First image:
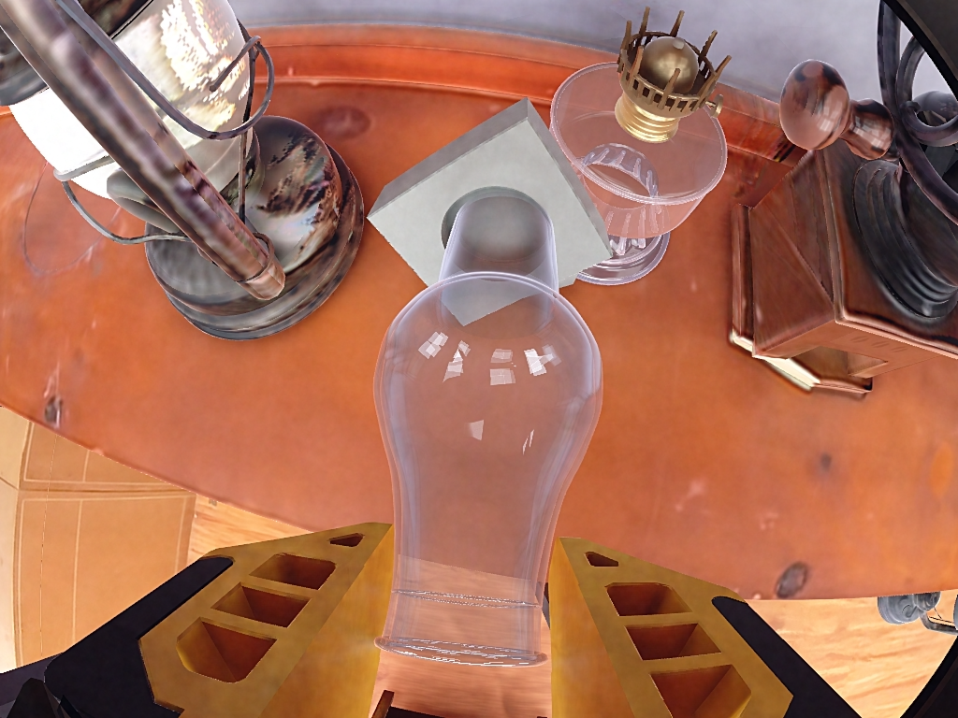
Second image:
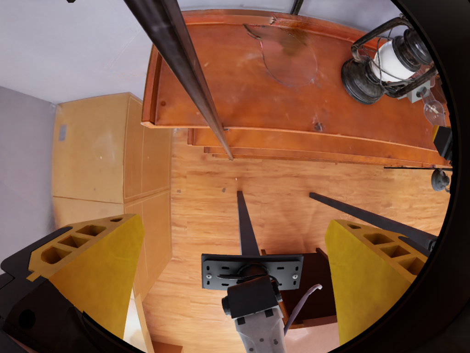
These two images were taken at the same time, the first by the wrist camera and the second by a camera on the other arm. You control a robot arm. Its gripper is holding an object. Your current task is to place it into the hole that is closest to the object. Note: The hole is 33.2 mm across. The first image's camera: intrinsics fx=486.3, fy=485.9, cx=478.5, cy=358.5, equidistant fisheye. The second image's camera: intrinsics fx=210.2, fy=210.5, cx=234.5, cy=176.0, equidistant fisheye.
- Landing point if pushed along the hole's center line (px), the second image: [423, 90]
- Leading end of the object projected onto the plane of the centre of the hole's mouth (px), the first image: [504, 217]
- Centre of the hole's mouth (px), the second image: [421, 92]
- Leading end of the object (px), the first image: [503, 229]
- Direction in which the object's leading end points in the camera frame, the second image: [-0.06, -0.96, 0.28]
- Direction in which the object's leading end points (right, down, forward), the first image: [0.09, -0.85, 0.52]
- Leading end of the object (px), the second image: [425, 92]
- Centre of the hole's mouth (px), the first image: [496, 236]

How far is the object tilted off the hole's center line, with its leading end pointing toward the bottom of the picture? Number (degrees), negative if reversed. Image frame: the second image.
-13

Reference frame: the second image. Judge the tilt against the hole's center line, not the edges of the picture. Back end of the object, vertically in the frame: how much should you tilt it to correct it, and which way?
13°, up
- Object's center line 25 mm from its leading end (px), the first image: [497, 299]
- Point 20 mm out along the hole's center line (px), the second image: [426, 98]
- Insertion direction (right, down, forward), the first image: [0.08, -0.70, 0.71]
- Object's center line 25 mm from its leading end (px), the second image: [429, 101]

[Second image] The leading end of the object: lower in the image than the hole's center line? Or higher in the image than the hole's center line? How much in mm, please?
7 mm higher
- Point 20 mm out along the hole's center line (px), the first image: [492, 274]
